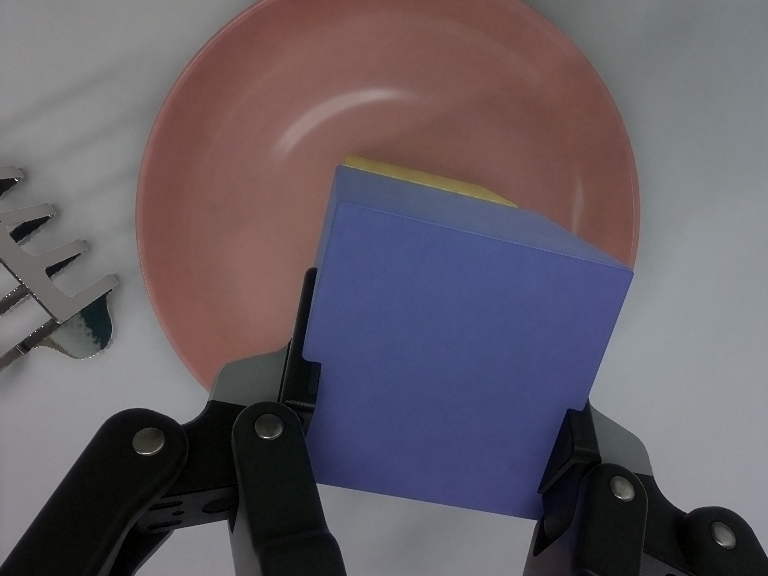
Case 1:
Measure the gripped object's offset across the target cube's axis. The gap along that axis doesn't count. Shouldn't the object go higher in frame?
No

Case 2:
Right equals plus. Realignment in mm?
1.3 mm

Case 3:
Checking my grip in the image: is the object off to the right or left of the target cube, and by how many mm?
Left, 1.3 mm

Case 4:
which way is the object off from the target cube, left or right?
left

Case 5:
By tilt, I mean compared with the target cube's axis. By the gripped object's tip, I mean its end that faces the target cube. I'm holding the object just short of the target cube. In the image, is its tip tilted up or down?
Up

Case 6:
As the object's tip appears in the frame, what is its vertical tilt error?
Tip tilted up

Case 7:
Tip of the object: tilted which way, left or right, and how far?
1.6° to the left

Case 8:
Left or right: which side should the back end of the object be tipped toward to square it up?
Left

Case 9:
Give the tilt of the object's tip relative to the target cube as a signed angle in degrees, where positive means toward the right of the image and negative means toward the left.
-1.6°
